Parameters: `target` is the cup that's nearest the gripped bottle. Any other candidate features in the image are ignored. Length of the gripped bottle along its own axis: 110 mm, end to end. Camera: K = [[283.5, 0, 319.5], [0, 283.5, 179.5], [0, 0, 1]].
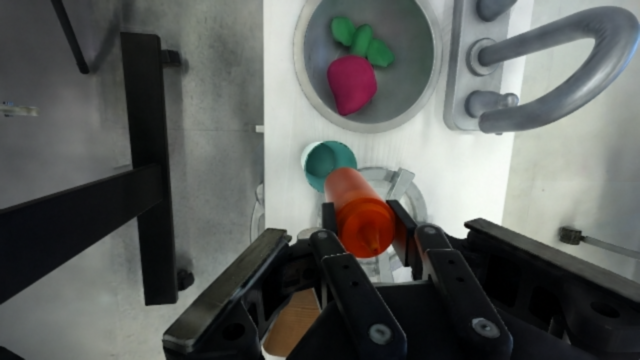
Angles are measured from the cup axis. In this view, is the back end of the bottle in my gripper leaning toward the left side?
Yes

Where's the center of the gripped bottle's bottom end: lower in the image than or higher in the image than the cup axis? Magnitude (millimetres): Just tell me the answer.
13.3 mm lower

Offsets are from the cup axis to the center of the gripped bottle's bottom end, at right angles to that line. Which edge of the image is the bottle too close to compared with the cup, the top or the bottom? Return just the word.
bottom

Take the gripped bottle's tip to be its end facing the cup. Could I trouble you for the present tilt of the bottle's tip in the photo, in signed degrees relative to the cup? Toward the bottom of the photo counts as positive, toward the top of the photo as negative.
-4°

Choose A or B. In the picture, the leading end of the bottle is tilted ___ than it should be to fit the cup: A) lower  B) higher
B
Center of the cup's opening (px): [331, 167]
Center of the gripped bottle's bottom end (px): [344, 186]
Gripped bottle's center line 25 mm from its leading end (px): [348, 196]
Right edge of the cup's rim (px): [356, 167]
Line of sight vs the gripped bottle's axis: 17 degrees

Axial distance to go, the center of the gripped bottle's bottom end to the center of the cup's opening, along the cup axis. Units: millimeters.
Hard to tell from nearly end-on: about 7 to 33 mm. A look from the side would help.
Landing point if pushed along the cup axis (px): [339, 182]
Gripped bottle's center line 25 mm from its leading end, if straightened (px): [352, 193]
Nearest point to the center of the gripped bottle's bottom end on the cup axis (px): [335, 171]
